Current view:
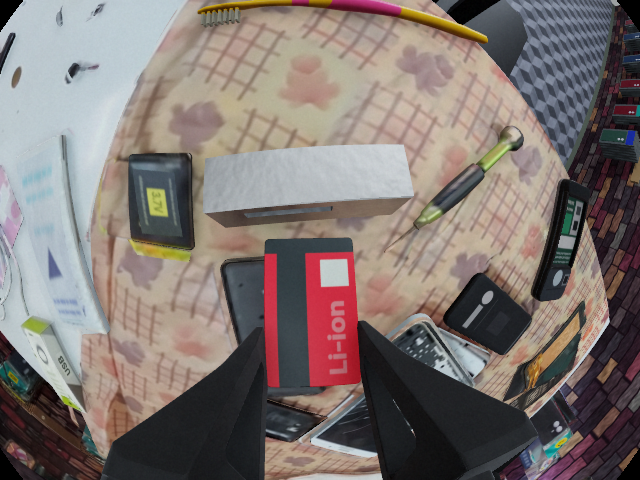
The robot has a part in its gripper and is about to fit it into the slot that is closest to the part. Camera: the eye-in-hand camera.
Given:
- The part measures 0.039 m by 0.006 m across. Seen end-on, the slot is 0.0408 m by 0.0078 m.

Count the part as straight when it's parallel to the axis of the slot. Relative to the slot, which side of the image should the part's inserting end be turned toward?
Left

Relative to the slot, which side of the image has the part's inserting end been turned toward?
Right

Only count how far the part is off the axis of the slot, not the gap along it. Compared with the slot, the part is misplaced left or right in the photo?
Right

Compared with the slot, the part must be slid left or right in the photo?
Left

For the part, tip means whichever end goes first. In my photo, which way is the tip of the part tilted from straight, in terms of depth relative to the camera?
Away from the camera

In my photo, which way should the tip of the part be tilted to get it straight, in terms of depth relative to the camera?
Toward the camera

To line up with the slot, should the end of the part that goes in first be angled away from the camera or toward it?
toward
